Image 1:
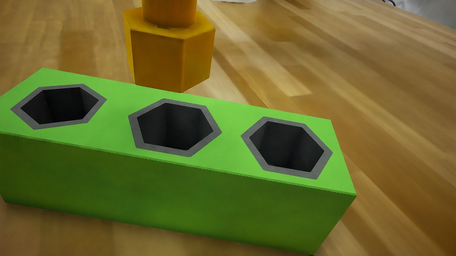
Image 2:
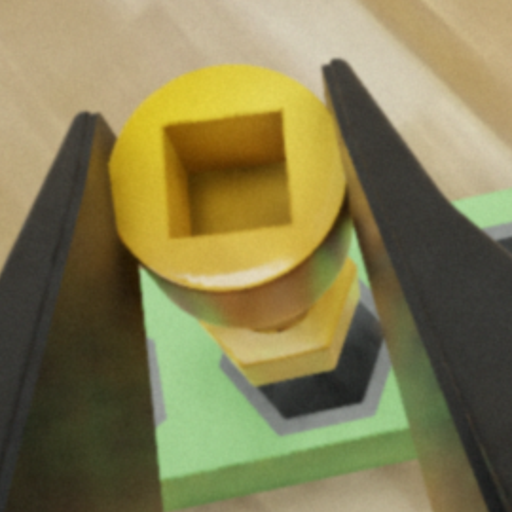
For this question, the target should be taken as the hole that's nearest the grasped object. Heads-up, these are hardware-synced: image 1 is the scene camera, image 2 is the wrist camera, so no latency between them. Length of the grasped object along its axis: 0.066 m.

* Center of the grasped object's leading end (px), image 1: (168, 70)
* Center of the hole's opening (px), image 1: (175, 124)
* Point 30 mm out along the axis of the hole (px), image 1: (178, 53)
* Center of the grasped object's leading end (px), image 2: (281, 311)
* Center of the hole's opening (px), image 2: (310, 346)
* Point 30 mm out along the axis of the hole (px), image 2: (296, 302)
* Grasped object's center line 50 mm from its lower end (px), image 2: (244, 219)
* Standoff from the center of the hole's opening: 22.4 mm
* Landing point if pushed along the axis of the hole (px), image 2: (293, 343)
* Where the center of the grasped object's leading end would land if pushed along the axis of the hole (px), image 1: (168, 120)

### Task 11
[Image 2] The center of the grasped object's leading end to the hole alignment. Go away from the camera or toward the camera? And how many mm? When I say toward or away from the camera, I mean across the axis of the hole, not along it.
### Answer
Toward, 1.8 mm

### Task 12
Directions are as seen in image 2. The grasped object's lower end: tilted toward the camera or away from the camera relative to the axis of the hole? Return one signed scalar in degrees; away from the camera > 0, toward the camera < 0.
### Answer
2.5

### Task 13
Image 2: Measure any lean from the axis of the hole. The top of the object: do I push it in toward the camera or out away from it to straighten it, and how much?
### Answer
Out away from the camera, 2.5 degrees

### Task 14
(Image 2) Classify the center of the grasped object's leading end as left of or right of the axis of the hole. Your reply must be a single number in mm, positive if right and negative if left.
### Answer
-3.0

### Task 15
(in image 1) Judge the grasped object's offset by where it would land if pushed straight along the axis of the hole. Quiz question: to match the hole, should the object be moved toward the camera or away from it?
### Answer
Toward it

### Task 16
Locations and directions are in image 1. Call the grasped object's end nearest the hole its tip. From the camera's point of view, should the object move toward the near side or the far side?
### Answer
Toward the near side.
